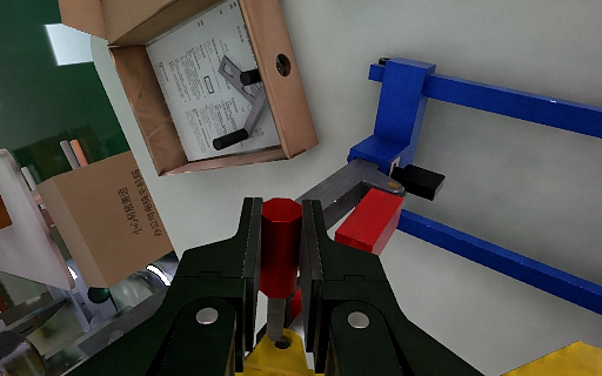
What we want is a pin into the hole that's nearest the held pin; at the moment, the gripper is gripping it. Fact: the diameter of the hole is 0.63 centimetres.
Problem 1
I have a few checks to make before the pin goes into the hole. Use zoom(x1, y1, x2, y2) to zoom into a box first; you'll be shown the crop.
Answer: zoom(200, 226, 350, 376)
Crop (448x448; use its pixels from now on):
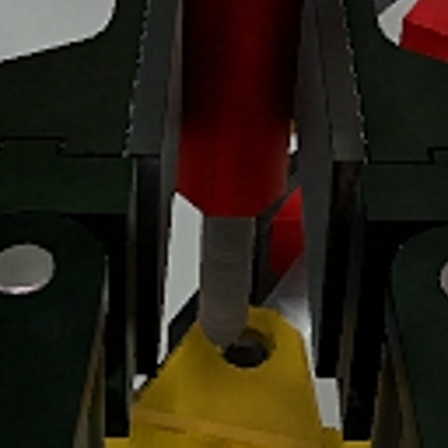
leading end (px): (222, 330)
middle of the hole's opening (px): (245, 344)
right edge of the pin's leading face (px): (244, 331)
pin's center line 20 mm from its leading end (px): (228, 214)
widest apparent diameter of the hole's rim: 50 px
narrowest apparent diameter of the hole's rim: 41 px
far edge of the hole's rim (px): (247, 324)
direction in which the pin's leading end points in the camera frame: [-0.07, 0.85, 0.53]
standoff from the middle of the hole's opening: 11.3 mm
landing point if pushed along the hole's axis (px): (217, 392)
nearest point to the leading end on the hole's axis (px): (251, 283)
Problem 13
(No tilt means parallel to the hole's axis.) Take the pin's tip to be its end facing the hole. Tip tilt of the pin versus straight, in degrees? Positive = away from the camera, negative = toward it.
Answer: +3°
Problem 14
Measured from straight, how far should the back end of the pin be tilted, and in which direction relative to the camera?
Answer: 3°, away from the camera
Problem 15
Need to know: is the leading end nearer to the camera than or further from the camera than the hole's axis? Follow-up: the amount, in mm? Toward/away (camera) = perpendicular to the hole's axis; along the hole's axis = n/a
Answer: 7.5 mm nearer
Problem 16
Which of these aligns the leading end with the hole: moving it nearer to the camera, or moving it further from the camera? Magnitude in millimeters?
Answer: 7.5 mm further
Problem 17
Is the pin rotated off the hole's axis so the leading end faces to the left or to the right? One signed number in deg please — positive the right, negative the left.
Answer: 1
